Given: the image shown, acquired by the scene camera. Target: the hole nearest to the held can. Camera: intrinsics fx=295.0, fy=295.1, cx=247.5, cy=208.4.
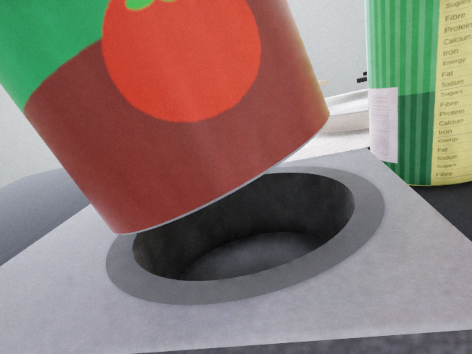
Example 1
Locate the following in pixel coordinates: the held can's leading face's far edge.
[216, 149]

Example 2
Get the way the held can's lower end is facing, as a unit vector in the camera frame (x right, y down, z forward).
[0.45, 0.83, 0.34]

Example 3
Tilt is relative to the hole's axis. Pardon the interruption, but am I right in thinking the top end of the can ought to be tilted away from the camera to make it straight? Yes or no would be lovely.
No

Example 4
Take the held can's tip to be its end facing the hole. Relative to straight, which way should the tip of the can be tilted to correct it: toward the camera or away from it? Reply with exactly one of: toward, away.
away

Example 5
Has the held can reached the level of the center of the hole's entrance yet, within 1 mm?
No

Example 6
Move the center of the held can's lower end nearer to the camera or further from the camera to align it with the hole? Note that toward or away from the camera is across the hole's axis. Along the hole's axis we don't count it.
Further

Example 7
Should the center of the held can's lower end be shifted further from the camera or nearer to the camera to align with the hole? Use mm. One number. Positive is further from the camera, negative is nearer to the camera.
4

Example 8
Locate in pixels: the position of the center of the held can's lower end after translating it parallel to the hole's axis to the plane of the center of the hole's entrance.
[232, 218]

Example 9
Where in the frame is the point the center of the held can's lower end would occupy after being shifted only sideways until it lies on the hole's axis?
[227, 159]

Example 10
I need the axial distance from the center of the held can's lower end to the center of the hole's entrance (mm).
17

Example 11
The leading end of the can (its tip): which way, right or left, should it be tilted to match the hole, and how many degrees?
Left, 14°

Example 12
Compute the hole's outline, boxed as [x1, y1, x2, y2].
[132, 172, 355, 280]

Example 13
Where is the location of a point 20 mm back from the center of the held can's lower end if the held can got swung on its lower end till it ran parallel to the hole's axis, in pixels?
[197, 88]

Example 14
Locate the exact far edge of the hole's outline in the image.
[231, 180]

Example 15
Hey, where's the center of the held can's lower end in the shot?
[218, 165]

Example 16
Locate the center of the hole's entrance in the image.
[240, 210]
